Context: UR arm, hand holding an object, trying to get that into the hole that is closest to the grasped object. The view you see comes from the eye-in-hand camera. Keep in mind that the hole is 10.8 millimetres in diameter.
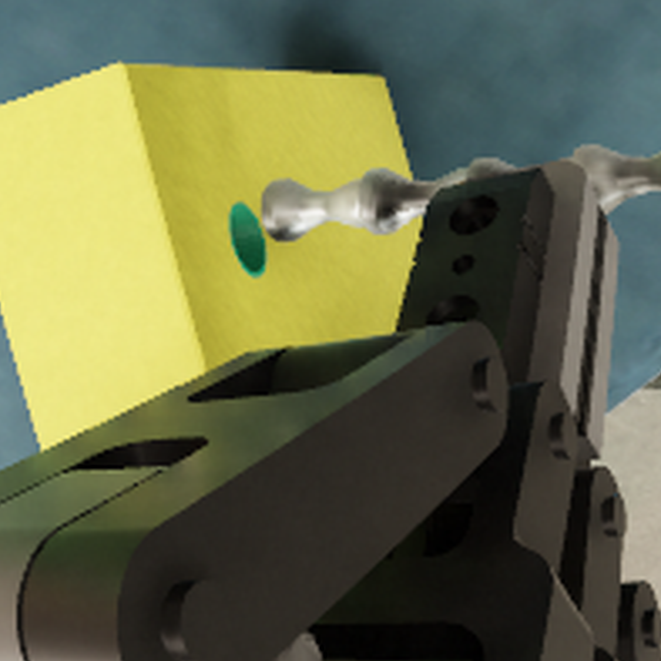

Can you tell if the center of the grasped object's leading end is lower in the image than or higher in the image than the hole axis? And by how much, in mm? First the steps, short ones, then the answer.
Leading end at (277, 211), hole at (248, 239)
Gap along the axis ≈ 7.4 mm
Pushed straight in, it lands at (235, 223)
Its miss has a component of 19.6 px toward the top of the picture
Scale that way ≈ 6.32 px/mm
Offset = 19.6 / 6.32 = 3.1 mm
Answer: higher, 3.1 mm

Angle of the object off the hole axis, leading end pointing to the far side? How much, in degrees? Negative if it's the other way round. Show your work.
If it were straight, the object would be seen about 66° from end-on
It's seen about 55° from end-on
Its back end leans 66 - 55 = 11° to the near side, so its leading end points to the far side
Answer: 11

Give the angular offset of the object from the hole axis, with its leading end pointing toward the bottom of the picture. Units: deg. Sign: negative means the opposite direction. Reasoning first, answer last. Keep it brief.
Leading end at (277, 211)
50 mm back along its center line: (579, 180)
If it were straight, that would be at (587, 122)
The difference has a component of 52.4 px toward the bottom of the picture
At about 7.18 px/mm, that's 52.4 / 7.18 = 7.3 mm
Its back end leans asin(7.3 / 50) = 8° that way, so its leading end points toward the top of the picture
Answer: -8
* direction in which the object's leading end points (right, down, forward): [-0.87, 0.13, 0.48]
